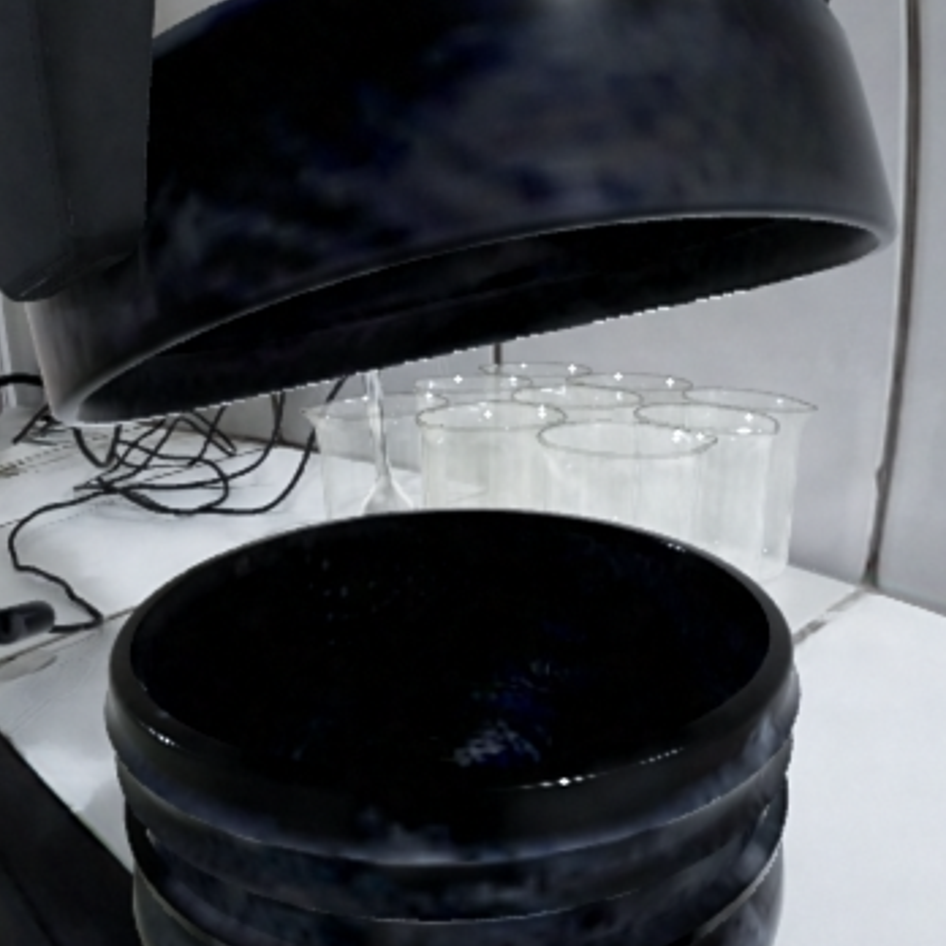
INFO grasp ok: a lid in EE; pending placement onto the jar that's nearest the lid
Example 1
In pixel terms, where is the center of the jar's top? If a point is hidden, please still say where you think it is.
x=446, y=598

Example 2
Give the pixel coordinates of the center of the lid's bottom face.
x=475, y=318

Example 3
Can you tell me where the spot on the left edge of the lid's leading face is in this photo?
x=91, y=429

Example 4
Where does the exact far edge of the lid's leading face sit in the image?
x=480, y=348

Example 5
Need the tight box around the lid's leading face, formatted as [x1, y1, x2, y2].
[54, 209, 897, 429]

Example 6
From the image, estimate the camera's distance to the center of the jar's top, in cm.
7.5 cm

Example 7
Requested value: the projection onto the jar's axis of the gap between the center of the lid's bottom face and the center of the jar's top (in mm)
23 mm

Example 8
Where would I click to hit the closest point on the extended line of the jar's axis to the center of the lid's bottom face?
x=436, y=321

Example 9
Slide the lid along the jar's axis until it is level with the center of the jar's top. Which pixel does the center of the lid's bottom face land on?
x=481, y=589

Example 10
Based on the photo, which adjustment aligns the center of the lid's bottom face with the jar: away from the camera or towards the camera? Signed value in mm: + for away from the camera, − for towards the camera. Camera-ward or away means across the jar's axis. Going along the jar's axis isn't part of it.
-2

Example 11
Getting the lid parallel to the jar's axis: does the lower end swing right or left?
left

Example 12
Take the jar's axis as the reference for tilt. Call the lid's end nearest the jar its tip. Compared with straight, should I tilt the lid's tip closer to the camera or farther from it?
Farther from the camera.

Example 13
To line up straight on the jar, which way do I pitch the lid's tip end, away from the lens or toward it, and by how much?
Away from the lens, 10°
